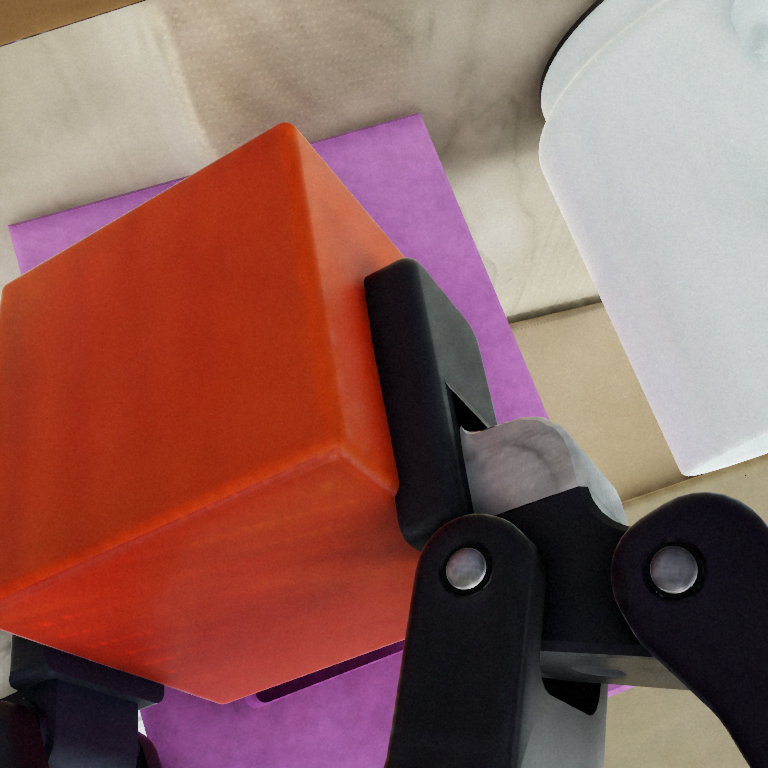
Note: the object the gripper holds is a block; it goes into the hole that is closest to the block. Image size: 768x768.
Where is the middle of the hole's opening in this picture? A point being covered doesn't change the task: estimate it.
(346,510)

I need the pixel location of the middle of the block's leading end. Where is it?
(346,501)

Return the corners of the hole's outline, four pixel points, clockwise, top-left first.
(161,421), (432,335), (537,601), (248,711)

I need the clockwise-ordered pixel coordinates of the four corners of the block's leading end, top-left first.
(211,429), (456,313), (530,600), (224,707)

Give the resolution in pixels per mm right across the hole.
5.4

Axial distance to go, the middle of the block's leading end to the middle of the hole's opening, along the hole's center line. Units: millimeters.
Unclear when looking along the axis: about 8 to 26 mm. A look from the side would settle it.

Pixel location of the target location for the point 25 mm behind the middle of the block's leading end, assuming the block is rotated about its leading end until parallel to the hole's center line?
(351,468)

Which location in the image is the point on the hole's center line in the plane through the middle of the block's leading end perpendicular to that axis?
(351,488)

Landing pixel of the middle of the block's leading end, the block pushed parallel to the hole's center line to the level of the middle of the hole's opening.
(342,521)

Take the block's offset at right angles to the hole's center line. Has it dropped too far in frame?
Yes

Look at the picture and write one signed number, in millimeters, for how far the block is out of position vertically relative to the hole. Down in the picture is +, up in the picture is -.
+2.1 mm

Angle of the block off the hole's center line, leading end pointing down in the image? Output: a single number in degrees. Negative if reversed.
12

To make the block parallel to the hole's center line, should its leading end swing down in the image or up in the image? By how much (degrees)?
12° up

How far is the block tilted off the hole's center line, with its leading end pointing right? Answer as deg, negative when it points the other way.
33

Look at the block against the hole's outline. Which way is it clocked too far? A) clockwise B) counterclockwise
A
